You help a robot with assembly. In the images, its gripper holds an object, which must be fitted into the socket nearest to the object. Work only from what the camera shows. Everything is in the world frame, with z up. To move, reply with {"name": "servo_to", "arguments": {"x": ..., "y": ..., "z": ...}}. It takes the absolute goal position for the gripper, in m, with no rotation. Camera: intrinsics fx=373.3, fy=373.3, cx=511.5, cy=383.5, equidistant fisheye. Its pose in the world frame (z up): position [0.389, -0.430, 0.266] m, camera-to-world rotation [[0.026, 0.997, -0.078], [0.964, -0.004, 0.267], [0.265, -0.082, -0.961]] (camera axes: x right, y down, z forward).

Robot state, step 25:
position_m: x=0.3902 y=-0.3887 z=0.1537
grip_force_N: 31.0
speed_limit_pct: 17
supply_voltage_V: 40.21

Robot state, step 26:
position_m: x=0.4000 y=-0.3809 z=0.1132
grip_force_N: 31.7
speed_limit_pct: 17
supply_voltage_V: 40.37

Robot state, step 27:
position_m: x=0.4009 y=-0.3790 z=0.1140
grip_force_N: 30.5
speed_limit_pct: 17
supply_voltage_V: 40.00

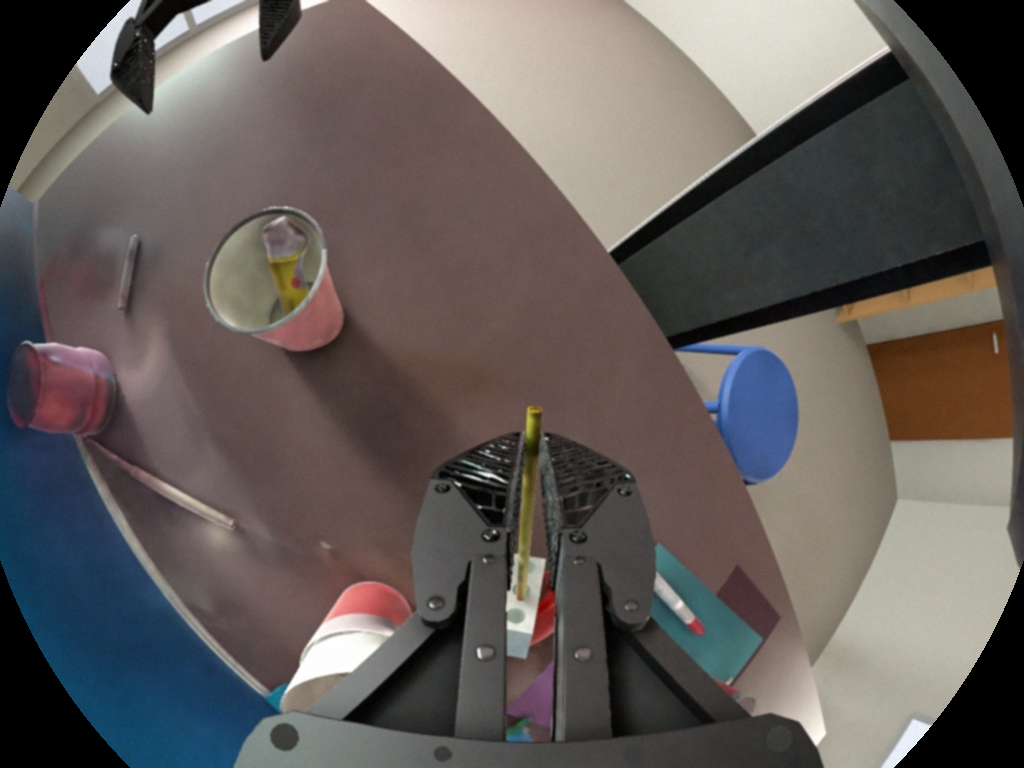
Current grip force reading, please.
30.5 N
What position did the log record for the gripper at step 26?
x=0.4000 y=-0.3809 z=0.1132
